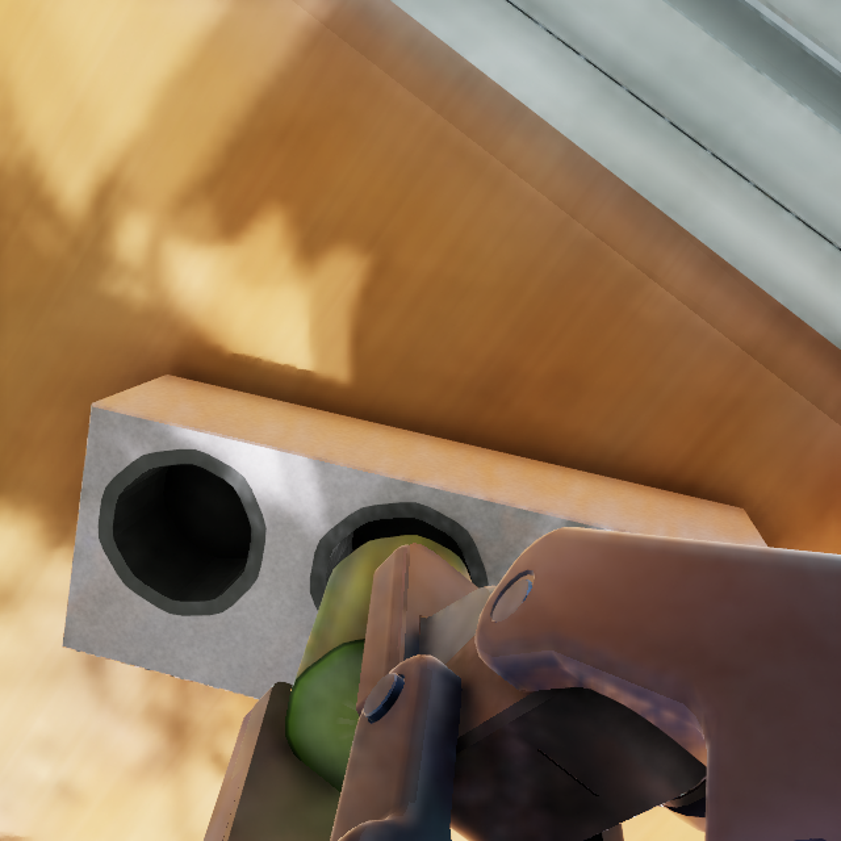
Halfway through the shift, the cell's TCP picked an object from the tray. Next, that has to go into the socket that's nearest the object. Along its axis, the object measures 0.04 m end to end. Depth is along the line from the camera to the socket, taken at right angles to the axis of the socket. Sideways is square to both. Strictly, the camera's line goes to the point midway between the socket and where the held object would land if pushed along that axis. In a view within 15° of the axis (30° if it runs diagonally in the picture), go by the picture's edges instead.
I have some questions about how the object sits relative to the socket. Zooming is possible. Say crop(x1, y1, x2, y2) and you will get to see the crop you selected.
crop(260, 420, 590, 750)
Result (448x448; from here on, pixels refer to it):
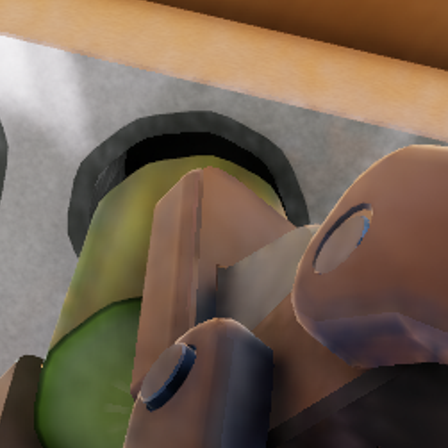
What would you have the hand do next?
Tilt the object's rear end 6 degrees left, pivoting on its leading end. Move the object 2 mm left and 1 mm farther from the camera. Then push it straight in.
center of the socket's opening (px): (188, 227)
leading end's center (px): (192, 253)
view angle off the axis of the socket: 24 degrees
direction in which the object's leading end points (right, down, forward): [0.03, -0.22, 0.98]
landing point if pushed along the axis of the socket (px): (202, 227)
